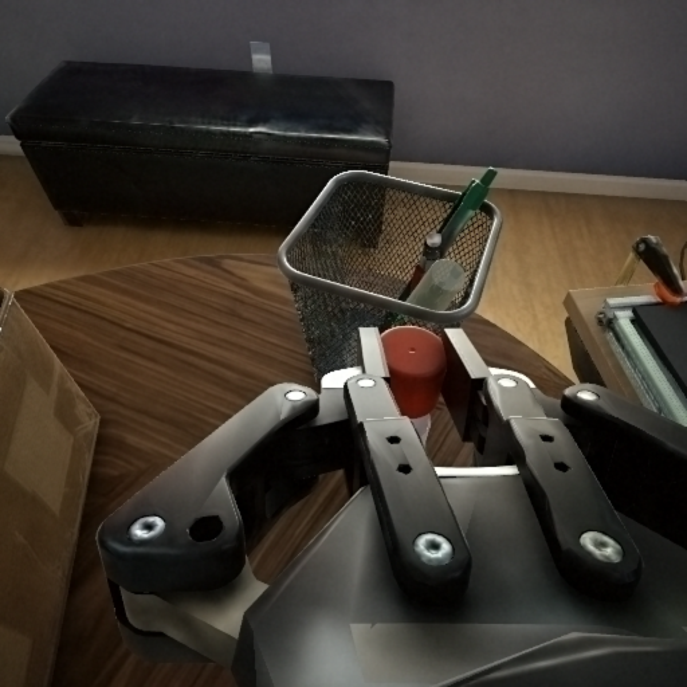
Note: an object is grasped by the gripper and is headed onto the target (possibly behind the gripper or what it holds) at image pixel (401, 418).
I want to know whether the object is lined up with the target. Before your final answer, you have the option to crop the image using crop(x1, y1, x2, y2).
crop(320, 340, 460, 480)
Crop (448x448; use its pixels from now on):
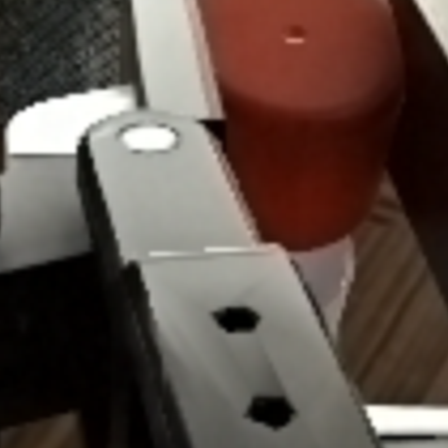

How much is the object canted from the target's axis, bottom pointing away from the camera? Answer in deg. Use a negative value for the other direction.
-5

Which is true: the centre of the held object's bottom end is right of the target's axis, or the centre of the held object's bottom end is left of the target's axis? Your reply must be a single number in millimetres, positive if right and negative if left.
-1.8

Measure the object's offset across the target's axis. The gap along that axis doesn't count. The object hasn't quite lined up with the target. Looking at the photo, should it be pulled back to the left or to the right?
It should be pulled back to the right.
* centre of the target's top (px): [262, 250]
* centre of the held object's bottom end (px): [267, 162]
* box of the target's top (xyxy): [169, 172, 355, 335]
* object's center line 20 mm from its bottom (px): [292, 43]
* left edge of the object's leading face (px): [157, 136]
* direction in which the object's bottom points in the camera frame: [-0.04, 0.70, 0.71]
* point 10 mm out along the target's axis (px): [272, 208]
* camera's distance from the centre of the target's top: 19.8 cm
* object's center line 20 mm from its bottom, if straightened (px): [292, 57]
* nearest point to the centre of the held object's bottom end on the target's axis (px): [283, 165]
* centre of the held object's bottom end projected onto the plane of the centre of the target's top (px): [247, 247]
